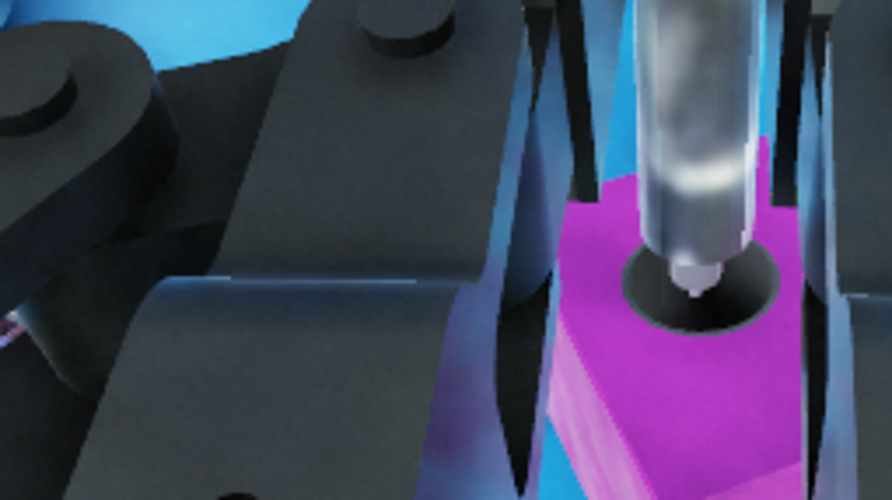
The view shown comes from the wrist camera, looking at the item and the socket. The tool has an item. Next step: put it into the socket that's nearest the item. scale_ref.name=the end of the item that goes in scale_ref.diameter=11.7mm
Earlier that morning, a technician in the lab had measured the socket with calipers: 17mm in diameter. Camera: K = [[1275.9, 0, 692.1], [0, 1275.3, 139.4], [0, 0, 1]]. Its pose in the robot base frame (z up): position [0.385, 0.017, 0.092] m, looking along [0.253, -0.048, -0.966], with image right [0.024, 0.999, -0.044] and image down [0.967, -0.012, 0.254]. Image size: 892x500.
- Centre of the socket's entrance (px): (700, 278)
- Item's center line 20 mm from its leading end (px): (696, 153)
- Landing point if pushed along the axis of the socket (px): (696, 327)
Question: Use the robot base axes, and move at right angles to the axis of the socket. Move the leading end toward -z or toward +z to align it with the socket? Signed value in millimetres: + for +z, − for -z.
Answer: -7.2
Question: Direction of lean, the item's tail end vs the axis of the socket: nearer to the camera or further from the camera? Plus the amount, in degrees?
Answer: 1 degree nearer
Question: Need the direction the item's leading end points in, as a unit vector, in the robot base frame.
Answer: [0.91, -0.04, -0.41]
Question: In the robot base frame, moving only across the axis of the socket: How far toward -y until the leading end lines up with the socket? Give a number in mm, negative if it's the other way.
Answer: -0.3
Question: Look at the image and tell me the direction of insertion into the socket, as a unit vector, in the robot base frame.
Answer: [0.92, -0.03, -0.39]
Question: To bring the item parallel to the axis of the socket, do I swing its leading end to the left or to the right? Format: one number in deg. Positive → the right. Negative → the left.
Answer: 1
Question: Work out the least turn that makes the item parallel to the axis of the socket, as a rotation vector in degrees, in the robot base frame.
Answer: [0, -1, 1]
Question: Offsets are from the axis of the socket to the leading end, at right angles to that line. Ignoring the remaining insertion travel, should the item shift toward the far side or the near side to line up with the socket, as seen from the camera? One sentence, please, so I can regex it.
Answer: It should shift toward the far side.
